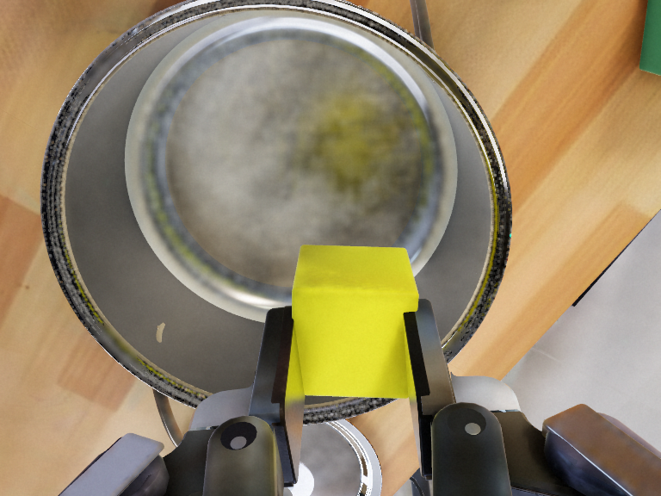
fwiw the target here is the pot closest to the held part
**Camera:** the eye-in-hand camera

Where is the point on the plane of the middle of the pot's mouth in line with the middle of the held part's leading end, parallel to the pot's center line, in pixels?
(351, 287)

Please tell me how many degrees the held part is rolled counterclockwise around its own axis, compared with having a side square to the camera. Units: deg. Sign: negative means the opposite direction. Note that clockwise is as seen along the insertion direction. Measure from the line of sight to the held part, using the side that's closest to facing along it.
-4

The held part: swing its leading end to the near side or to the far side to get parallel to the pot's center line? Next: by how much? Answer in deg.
3 deg to the near side

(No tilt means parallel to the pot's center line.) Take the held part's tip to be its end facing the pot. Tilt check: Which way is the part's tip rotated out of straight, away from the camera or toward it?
The tip is rotated 3° away from the camera.

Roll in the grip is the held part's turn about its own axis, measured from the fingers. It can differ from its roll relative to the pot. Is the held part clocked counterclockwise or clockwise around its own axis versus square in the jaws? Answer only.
Clockwise

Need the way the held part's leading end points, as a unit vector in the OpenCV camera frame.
[0.02, -0.37, 0.93]

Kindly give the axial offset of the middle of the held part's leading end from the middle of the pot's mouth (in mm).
3

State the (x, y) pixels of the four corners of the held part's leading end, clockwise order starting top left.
(300, 243), (406, 246), (399, 339), (299, 336)

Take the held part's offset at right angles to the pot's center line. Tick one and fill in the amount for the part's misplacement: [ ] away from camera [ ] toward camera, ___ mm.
Away from camera, 13 mm

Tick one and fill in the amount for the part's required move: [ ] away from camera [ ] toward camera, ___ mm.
Toward camera, 13 mm

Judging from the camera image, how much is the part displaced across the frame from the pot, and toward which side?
22 mm toward the right

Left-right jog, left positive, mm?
22 mm

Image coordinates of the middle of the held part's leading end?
(351, 293)

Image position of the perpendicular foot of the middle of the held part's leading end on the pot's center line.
(276, 245)

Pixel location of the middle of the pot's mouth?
(277, 240)
